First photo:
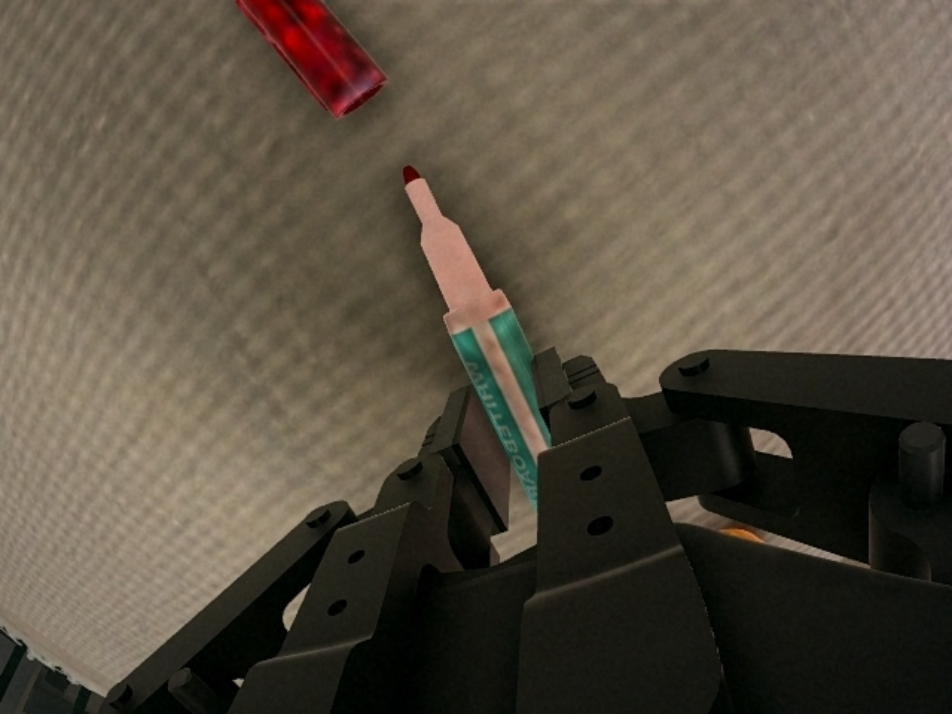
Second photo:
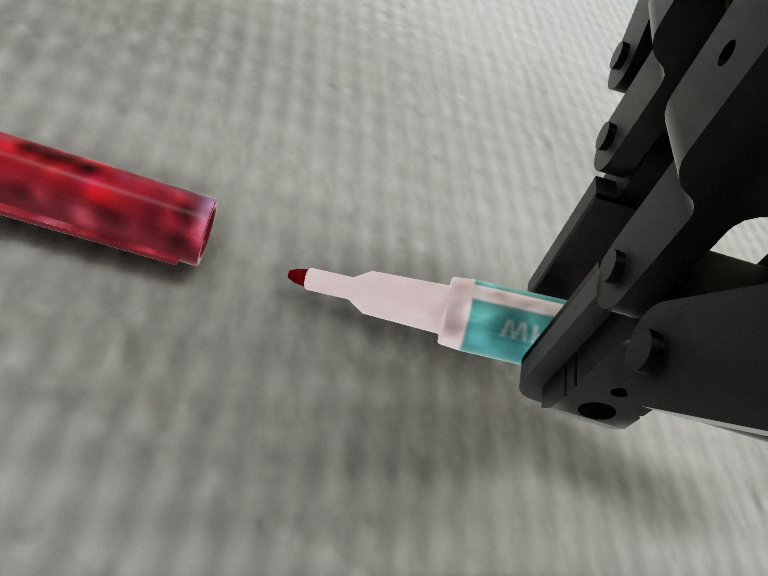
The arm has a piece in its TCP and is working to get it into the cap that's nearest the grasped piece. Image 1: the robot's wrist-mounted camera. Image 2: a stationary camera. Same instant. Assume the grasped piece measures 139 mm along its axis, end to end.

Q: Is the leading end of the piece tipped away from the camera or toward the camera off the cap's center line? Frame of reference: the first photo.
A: away
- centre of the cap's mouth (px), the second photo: (207, 232)
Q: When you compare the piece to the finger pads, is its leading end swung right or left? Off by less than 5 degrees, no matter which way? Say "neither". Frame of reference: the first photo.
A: neither
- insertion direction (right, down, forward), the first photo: [-0.58, -0.71, -0.40]
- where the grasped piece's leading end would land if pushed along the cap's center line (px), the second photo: (203, 248)
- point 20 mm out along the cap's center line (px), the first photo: (413, 163)
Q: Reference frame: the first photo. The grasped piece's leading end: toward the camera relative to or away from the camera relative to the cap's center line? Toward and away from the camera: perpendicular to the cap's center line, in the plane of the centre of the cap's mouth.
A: away
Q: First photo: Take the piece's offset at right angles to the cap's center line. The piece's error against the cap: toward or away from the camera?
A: Away
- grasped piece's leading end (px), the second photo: (289, 274)
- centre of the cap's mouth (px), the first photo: (363, 99)
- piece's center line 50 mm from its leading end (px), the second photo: (502, 322)
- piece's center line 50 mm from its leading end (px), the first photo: (494, 350)
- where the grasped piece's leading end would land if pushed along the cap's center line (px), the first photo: (357, 105)
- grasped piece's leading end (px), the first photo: (406, 167)
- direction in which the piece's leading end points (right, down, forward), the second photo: [-0.97, -0.22, 0.10]
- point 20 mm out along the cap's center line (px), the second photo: (295, 259)
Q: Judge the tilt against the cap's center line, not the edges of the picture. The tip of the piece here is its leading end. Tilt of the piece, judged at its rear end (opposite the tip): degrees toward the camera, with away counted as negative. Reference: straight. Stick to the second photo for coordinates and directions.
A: 21.0°
